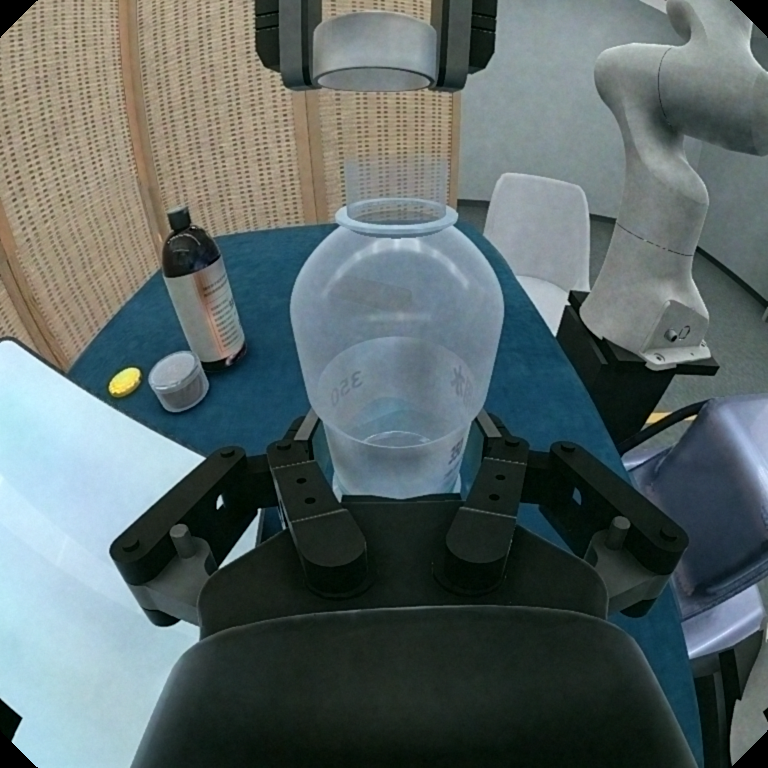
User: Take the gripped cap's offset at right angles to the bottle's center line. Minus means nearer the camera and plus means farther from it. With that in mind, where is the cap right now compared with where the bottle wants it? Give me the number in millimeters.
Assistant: +7.6 mm
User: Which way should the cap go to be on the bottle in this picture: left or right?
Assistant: right
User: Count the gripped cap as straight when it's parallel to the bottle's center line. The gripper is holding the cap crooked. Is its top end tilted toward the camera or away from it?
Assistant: away
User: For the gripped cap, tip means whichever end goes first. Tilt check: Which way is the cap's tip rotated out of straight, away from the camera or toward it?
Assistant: The tip is rotated 8° toward the camera.
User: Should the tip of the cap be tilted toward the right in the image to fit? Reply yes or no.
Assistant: yes
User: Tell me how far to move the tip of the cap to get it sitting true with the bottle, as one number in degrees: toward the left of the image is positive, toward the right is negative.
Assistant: -3°
